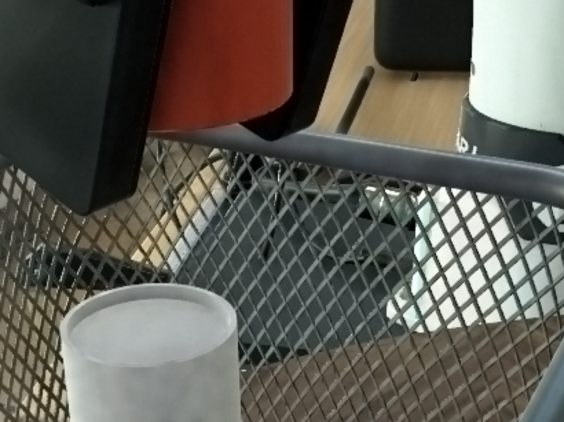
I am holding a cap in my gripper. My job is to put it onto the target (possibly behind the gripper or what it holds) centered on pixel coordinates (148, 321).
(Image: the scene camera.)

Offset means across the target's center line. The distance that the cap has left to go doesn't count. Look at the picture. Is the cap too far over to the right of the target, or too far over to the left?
right
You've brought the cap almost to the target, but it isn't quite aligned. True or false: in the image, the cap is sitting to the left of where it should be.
False
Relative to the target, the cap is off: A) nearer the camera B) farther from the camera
A
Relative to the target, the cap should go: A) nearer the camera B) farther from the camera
B
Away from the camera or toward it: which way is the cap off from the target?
toward
